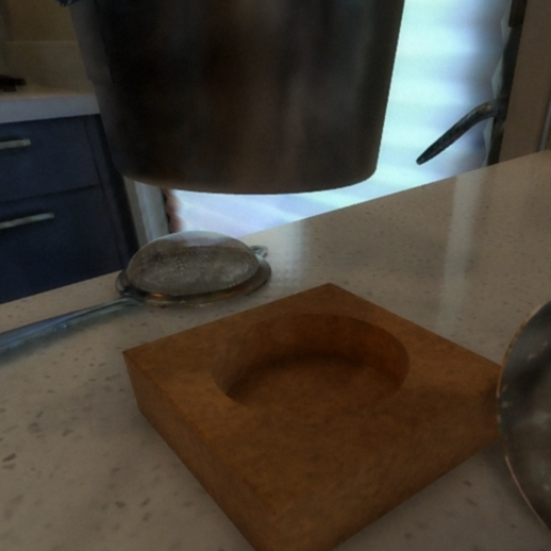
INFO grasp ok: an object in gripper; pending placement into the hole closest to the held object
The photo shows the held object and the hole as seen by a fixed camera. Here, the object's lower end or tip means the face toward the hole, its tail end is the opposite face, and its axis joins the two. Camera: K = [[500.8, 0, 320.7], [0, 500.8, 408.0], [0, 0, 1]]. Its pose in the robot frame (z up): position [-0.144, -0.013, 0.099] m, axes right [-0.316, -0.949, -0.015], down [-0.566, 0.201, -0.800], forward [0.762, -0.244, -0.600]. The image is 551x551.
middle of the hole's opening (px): (310, 357)
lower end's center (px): (249, 168)
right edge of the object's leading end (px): (374, 171)
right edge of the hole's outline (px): (407, 352)
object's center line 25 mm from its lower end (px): (242, 10)
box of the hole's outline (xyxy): [212, 313, 409, 416]
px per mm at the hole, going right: 3.4
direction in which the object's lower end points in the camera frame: [-0.03, 0.82, 0.57]
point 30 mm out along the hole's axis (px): (306, 256)
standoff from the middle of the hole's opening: 53.9 mm
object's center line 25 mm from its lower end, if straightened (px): (234, 10)
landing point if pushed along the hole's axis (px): (269, 388)
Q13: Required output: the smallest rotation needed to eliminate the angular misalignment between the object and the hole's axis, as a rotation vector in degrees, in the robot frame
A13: [-3, -1, 0]
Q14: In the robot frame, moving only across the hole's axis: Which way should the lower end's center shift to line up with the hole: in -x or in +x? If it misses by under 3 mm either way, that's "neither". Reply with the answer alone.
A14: +x
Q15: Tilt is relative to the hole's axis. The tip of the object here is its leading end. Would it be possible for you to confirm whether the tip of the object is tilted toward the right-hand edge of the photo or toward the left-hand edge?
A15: It is tilted toward the left-hand edge.
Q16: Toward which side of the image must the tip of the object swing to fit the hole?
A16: Right
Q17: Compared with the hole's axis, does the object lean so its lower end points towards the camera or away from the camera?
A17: towards
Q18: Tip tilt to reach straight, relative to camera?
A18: 2° away from the camera.
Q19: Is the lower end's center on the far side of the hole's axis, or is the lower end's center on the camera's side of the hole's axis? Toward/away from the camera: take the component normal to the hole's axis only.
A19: camera's side
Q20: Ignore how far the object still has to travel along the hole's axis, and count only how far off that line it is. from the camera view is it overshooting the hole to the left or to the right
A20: to the left
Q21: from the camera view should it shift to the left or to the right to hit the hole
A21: to the right
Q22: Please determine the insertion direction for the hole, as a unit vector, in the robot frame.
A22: [0.00, 0.00, -1.00]
